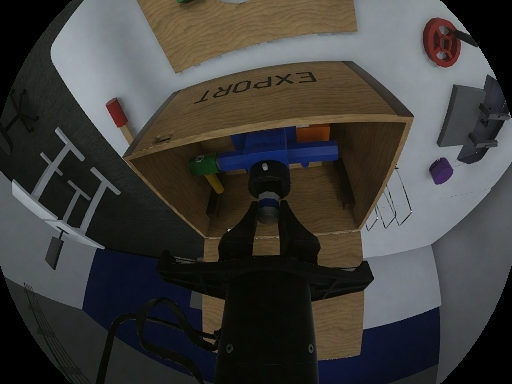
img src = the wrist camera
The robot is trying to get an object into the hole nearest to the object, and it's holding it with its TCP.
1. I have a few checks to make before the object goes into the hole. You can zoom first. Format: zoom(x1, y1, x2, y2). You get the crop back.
zoom(220, 160, 320, 260)
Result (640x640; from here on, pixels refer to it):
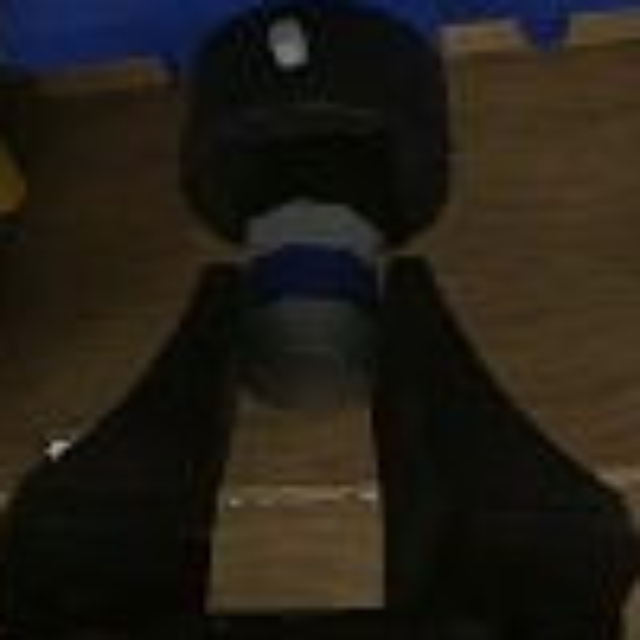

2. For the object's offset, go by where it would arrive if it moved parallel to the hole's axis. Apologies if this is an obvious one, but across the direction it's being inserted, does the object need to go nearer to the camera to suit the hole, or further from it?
nearer

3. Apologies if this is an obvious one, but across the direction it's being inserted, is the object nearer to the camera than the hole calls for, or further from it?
further

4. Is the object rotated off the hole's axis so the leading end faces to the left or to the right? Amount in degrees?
right, 0.1°

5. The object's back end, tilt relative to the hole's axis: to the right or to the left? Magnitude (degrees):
left, 0.1°

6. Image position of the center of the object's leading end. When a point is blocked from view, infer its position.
(311, 232)

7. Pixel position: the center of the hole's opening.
(314, 193)

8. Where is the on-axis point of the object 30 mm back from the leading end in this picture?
(307, 389)

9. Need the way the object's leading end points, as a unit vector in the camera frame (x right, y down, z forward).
[0.06, -0.81, 0.59]

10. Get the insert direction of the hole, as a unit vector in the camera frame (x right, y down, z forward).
[0.06, -0.81, 0.58]

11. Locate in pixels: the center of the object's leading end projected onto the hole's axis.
(314, 196)

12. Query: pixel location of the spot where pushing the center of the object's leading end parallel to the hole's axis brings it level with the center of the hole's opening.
(312, 229)
